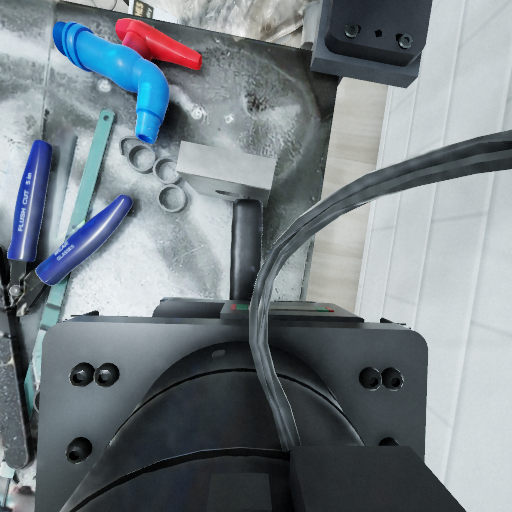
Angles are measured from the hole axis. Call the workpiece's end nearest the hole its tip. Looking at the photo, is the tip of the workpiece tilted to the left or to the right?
To the left.
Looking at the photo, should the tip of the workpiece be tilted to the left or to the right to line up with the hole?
To the right.
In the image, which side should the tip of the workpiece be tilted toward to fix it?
Right
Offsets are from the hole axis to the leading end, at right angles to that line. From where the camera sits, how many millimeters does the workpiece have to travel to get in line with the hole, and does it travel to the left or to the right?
10.7 mm, to the left
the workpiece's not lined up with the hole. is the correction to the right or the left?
to the left
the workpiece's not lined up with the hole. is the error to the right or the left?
to the right
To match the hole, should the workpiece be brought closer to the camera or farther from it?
Farther
